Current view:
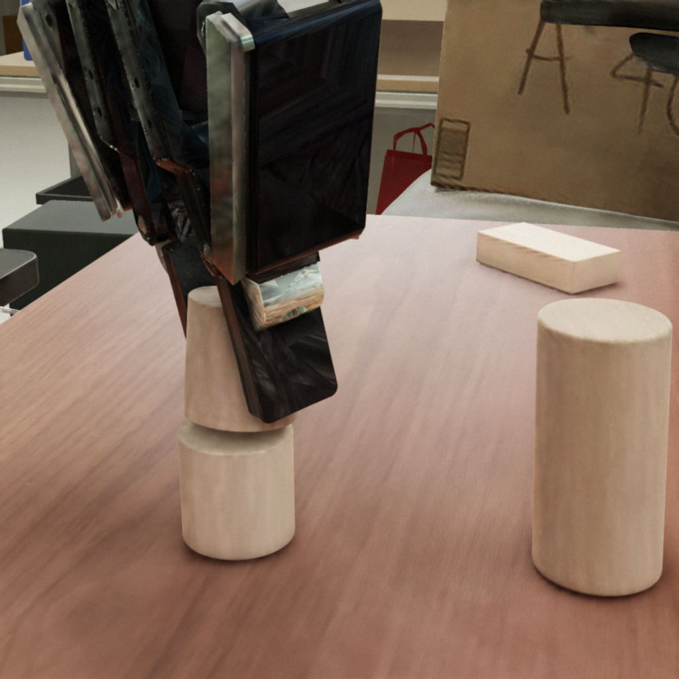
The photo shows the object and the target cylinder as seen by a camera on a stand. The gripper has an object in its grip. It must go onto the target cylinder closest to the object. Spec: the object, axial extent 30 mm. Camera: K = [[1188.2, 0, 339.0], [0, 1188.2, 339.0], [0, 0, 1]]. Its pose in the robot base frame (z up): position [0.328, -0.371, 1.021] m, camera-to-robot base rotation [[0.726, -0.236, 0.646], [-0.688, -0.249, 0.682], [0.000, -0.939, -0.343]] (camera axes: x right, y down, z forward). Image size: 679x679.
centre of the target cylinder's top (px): (235, 428)
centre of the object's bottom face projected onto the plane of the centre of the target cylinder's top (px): (240, 427)
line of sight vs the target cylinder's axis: 66°
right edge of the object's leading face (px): (297, 415)
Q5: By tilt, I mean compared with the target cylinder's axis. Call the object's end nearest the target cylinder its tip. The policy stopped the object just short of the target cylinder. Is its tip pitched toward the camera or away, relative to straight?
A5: Its tip is pitched toward the camera.
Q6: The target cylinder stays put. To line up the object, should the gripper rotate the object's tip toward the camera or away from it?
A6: Rotate the tip 5° away from the camera.
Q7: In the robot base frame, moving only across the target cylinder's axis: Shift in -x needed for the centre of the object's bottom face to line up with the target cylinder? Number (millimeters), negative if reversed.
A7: 2
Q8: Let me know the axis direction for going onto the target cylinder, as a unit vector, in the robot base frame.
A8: [0.00, 0.00, -1.00]
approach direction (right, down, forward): [0.00, 0.94, 0.34]
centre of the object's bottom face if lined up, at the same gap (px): (234, 414)
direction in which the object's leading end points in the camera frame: [-0.06, 0.97, 0.25]
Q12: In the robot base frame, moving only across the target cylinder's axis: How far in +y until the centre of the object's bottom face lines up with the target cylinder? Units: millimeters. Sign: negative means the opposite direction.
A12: 0
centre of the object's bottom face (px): (240, 413)
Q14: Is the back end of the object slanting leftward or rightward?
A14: It slants rightward.
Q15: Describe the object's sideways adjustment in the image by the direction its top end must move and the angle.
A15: Left, 4°
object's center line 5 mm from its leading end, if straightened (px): (239, 394)
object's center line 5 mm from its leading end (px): (241, 394)
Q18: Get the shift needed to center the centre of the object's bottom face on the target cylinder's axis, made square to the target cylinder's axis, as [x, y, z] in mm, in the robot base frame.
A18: [-1.6, 0.2, 0.0]
